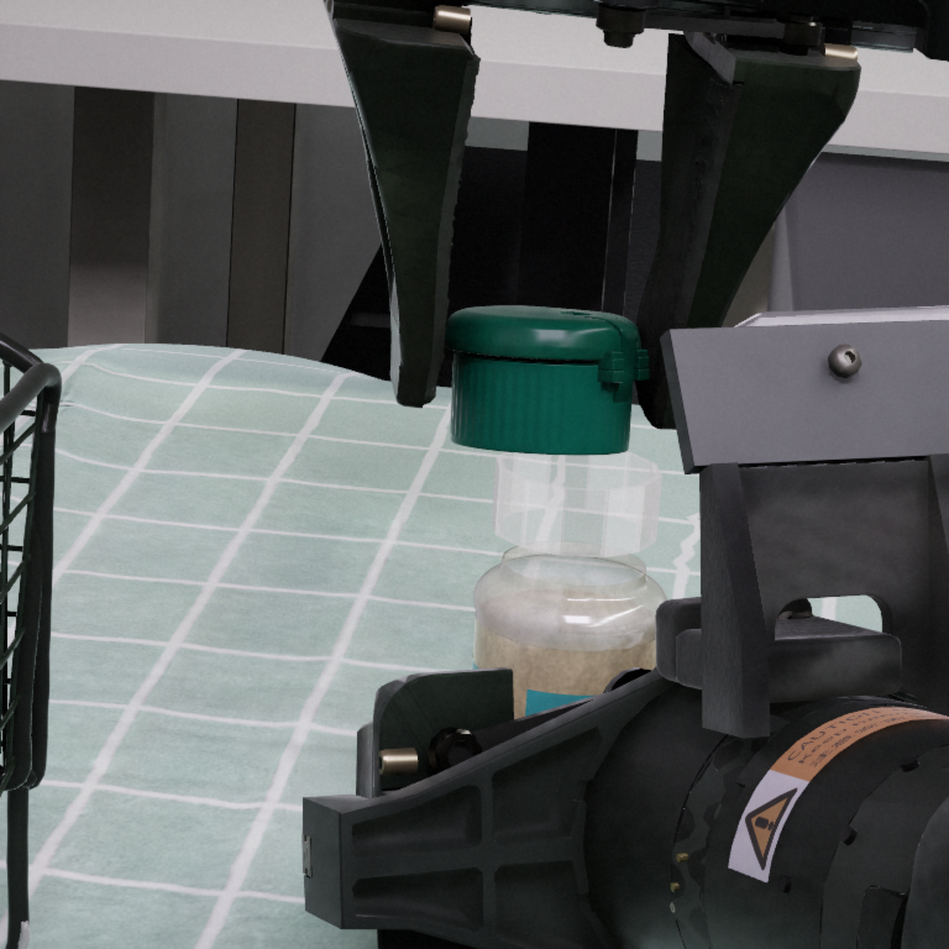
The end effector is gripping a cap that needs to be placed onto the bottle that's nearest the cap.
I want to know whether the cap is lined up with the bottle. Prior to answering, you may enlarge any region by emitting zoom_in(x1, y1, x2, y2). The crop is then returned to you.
zoom_in(380, 220, 840, 680)
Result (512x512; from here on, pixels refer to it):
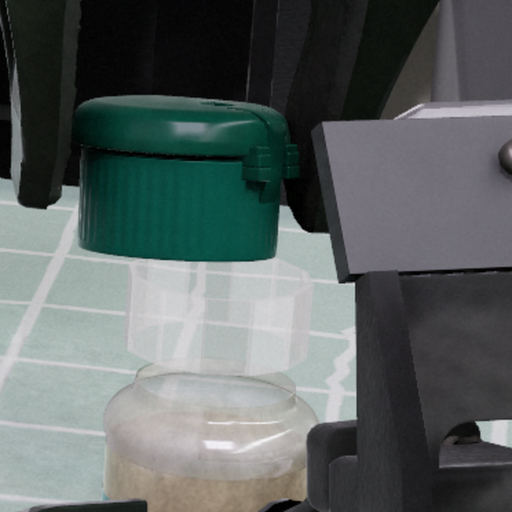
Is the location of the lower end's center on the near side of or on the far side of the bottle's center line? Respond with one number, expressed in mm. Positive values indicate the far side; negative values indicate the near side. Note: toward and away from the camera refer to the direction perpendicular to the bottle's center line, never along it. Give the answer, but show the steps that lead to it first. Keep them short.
Lower end at (176, 251), bottle at (220, 274)
Gap along the axis ≈ 4.4 mm
Pushed straight on, it lands at (174, 277)
Its miss has a component of 6.2 px to the near side
Scale that way ≈ 1.67 px/mm
Offset = 6.2 / 1.67 = 3.7 mm
=> -3.7
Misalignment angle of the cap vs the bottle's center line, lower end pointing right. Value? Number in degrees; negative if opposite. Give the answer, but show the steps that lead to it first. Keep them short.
Lower end at (176, 251)
20 mm back along its center line: (182, 132)
If it were straight, that would be at (185, 135)
The difference has a component of 3.1 px left
At about 6.04 px/mm, that's 3.1 / 6.04 = 0.5 mm
Its top leans asin(0.5 / 20) = 1° that way, so its lower end points right
=> +1
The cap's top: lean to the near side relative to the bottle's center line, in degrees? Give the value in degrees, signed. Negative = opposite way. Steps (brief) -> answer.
If it were straight, the cap would be seen about 74° from end-on
It's seen about 84° from end-on
Its top leans 84 - 74 = 10° to the far side, so its lower end points to the near side
=> -10
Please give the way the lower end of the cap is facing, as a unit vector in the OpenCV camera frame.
[-0.05, 0.99, 0.11]
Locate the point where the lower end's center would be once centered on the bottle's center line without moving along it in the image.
(222, 249)
